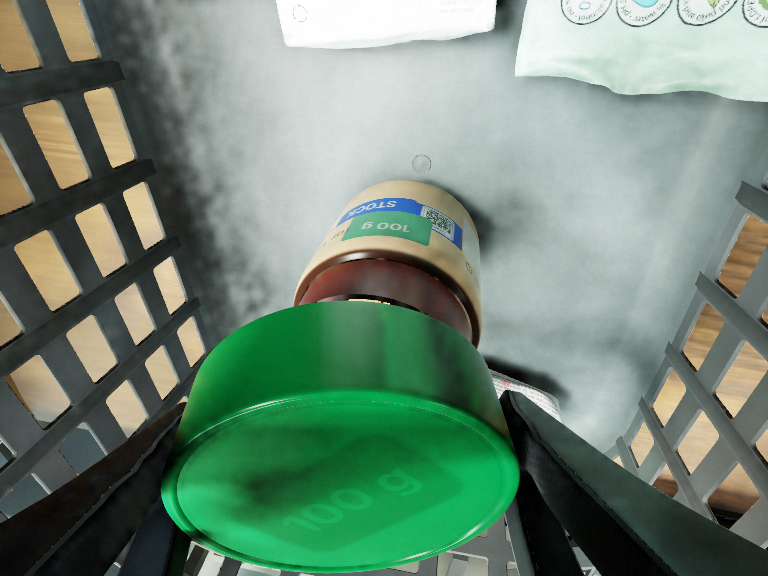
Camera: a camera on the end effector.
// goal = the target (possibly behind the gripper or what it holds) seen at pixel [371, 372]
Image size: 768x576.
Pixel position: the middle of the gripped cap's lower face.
[347, 414]
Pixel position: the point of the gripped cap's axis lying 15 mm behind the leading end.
[347, 477]
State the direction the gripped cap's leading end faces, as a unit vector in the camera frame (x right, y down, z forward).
[-0.07, -0.60, 0.80]
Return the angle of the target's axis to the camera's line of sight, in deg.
48°
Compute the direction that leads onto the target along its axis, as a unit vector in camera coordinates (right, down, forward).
[0.18, -0.57, 0.81]
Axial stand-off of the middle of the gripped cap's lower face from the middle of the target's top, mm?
29.0 mm
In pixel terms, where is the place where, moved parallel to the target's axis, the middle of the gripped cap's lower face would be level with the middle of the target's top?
[372, 332]
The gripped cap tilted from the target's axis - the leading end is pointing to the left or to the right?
Left
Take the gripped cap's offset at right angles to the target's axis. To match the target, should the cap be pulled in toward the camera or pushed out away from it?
Pushed out
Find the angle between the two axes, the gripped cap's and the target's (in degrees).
14°
